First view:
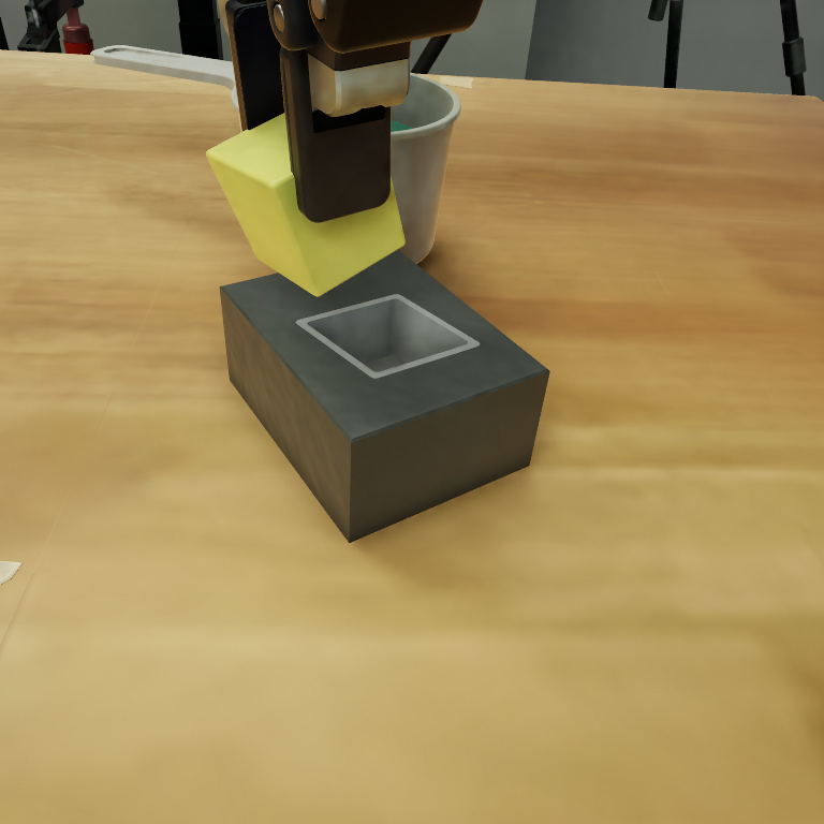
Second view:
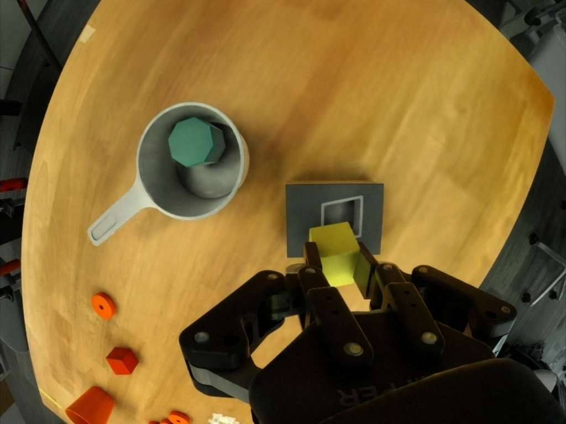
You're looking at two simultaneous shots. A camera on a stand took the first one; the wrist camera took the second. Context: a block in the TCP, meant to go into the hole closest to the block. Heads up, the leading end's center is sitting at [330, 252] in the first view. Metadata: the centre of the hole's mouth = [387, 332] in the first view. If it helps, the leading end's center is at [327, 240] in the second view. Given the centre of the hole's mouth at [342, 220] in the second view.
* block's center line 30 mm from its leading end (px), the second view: [334, 268]

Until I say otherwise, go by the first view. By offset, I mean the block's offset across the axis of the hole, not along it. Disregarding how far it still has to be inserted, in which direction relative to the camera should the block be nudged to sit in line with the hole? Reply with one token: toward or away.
toward

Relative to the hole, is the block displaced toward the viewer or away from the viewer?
Away from the viewer
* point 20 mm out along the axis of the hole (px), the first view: [390, 268]
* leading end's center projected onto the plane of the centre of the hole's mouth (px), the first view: [330, 316]
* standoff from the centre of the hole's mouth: 20.0 mm
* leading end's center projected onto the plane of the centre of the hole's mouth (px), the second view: [324, 232]
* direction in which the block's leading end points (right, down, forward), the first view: [0.21, 0.62, 0.76]

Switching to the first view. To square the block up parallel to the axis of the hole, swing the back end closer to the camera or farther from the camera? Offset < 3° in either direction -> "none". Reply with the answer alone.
farther
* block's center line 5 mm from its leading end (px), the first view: [325, 237]

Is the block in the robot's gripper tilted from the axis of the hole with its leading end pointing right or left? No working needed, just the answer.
right

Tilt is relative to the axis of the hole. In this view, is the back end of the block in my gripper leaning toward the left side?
Yes
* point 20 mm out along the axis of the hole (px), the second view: [347, 226]
